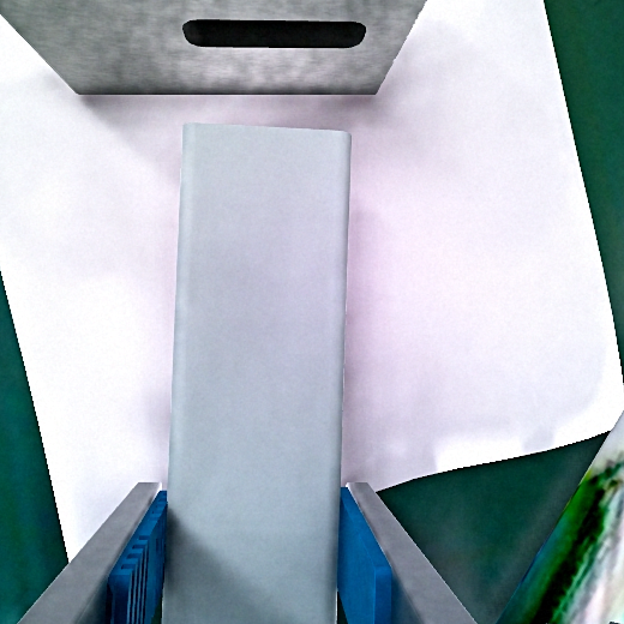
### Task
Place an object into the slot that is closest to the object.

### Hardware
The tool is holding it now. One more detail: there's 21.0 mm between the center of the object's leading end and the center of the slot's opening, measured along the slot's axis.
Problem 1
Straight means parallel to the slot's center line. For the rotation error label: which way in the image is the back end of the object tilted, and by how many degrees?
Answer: Left, 4°
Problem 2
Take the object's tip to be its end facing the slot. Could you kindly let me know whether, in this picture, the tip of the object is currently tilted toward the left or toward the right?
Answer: The tip is tilted toward the right.
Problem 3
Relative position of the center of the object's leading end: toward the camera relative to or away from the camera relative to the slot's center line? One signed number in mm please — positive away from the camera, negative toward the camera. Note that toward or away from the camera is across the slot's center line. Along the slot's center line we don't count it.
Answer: 8.0
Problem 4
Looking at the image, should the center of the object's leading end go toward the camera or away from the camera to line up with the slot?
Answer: Toward
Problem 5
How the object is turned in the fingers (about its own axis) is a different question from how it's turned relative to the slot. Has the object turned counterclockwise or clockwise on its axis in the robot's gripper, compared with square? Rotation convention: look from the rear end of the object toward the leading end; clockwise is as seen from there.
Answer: Counterclockwise
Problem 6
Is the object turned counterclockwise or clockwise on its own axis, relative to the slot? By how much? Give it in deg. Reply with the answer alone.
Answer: 1 degree counterclockwise
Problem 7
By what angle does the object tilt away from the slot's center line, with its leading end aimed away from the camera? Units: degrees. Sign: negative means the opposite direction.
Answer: -1
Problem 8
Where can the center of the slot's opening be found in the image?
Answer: [275, 34]
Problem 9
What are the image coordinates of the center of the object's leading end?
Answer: [268, 134]
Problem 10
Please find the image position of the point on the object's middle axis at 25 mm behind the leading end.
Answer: [264, 235]
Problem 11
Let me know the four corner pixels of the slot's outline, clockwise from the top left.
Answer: [179, 19], [369, 21], [359, 48], [188, 47]
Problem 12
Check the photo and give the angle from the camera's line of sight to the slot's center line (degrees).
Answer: 64
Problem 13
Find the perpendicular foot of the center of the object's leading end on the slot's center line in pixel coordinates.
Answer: [278, 123]
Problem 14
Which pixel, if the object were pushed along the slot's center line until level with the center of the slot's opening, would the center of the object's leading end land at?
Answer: [265, 50]
